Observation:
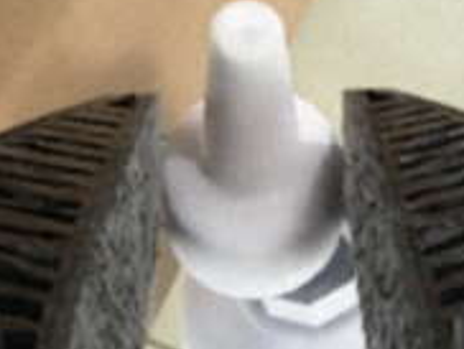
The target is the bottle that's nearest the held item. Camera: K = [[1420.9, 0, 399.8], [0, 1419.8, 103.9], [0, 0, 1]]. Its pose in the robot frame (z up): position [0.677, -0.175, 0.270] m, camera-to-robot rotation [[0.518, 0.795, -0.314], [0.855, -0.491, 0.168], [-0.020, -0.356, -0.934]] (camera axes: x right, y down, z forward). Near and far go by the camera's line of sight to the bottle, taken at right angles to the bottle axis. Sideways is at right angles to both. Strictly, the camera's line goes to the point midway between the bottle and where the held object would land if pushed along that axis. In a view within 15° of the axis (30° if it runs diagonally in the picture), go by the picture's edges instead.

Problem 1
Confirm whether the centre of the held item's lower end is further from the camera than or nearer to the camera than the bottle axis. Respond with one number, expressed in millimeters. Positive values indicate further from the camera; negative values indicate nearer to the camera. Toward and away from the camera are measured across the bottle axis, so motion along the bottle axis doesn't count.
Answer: 3

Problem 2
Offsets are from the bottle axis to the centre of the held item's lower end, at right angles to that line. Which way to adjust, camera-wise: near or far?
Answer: Near.

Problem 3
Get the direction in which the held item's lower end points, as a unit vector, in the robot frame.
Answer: [0.04, -0.13, -0.99]

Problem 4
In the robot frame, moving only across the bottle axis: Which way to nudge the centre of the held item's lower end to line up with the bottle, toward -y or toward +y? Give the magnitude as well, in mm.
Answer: 3 mm +y

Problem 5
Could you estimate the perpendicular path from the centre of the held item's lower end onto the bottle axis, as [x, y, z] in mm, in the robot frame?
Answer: [3.6, 3.3, 0.0]

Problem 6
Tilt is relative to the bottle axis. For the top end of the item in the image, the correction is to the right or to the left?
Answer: left

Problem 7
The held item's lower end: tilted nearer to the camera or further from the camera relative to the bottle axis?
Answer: nearer

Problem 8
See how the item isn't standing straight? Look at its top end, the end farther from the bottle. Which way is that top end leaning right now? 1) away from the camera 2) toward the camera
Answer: 1

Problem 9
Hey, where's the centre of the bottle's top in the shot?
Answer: (301,241)

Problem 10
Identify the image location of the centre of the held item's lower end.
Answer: (254,217)

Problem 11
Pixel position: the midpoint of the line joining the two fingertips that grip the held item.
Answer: (253,126)

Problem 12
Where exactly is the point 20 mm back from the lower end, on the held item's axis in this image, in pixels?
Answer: (251,139)

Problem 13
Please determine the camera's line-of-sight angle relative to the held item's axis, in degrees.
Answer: 22

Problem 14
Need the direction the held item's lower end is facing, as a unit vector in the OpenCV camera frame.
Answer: [-0.07, 0.45, 0.89]

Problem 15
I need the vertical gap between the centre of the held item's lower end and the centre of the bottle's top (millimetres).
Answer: 5

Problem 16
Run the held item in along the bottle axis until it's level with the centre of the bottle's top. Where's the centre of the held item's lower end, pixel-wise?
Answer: (259,229)
